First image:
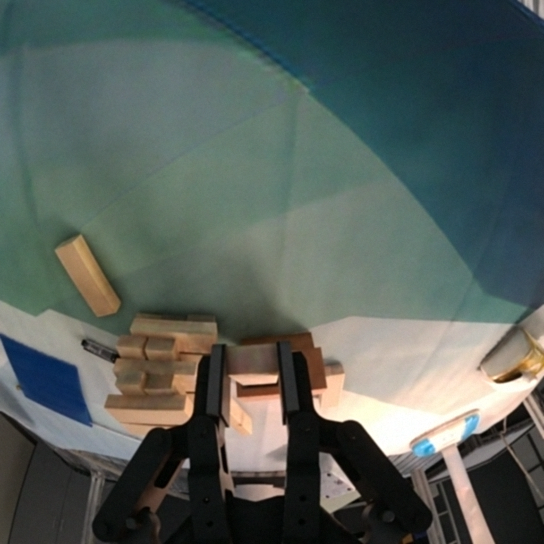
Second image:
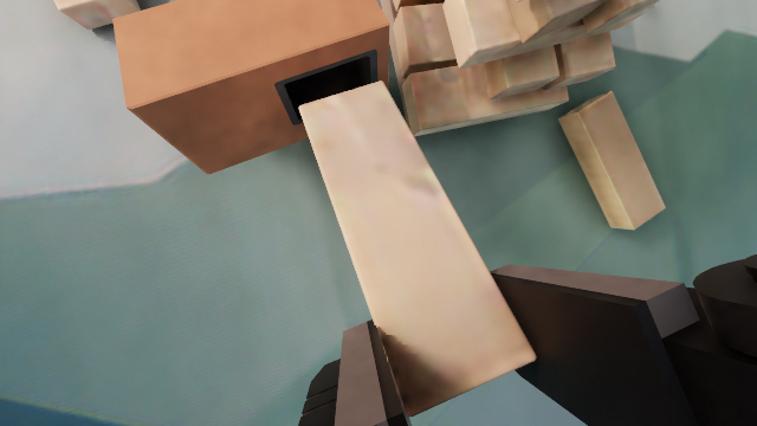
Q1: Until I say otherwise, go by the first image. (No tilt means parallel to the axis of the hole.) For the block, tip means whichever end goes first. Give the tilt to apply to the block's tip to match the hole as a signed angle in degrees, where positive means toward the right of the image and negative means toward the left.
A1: +3°
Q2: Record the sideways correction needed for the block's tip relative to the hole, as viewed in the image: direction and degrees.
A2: Right, 3°
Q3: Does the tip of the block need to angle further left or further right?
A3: Further right
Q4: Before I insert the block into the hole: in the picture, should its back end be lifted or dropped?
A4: Lifted
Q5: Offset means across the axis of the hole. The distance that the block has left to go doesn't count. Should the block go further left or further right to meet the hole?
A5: right
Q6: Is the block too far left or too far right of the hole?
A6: left
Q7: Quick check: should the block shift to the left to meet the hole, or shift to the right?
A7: It should shift to the right.
